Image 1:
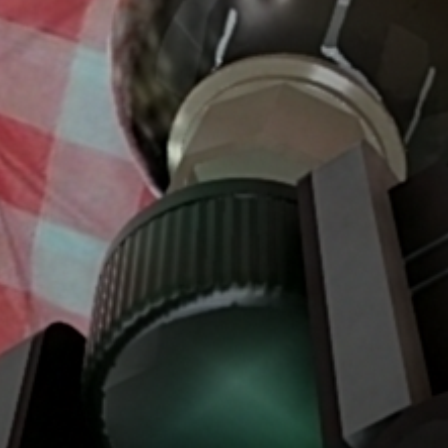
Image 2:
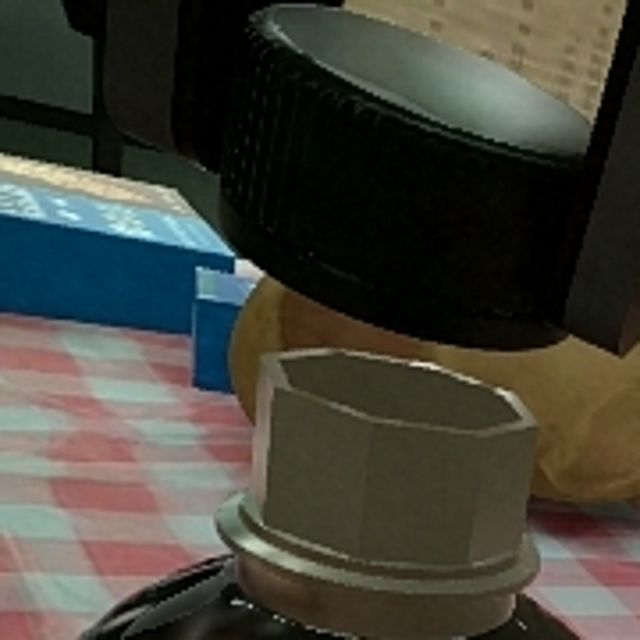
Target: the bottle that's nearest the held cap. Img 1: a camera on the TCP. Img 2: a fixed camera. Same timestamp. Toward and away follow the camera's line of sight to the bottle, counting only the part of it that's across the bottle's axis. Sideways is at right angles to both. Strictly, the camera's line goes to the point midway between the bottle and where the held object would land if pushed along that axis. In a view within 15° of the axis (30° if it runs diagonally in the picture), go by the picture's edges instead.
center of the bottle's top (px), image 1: [260, 233]
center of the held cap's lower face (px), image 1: [242, 300]
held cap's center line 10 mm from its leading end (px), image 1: [242, 363]
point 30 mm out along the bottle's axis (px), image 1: [196, 402]
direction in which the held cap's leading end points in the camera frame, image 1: [0.01, -0.58, 0.82]
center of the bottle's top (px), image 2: [404, 389]
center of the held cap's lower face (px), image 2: [409, 269]
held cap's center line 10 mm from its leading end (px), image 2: [430, 165]
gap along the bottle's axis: 12 mm
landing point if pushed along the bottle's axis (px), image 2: [395, 390]
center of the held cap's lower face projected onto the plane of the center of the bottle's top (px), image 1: [263, 242]
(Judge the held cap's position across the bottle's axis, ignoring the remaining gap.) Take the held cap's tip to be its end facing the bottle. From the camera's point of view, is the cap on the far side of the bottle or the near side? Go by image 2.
The near side
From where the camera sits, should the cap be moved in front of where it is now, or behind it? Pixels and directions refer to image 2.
behind
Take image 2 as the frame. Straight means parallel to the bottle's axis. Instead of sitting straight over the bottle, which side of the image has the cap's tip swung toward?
Left
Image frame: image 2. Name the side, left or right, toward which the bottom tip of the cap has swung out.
left
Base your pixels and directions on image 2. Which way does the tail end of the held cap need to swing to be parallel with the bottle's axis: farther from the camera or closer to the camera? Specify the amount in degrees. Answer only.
11° farther
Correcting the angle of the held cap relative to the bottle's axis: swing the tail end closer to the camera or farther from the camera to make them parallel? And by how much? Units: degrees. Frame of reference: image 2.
11° farther
